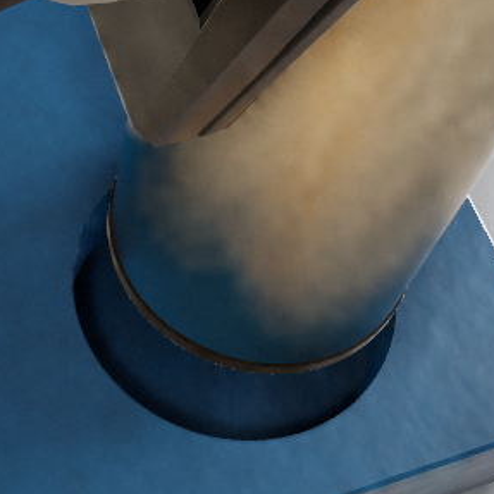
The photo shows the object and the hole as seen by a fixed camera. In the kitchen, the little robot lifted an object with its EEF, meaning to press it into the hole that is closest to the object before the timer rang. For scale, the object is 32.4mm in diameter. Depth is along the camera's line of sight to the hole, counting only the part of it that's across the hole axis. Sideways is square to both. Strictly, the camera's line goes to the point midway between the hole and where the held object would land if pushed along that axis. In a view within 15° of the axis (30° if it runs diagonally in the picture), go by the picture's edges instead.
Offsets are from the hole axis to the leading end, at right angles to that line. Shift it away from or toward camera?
Toward
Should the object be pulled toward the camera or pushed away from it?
pulled
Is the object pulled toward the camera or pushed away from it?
pushed
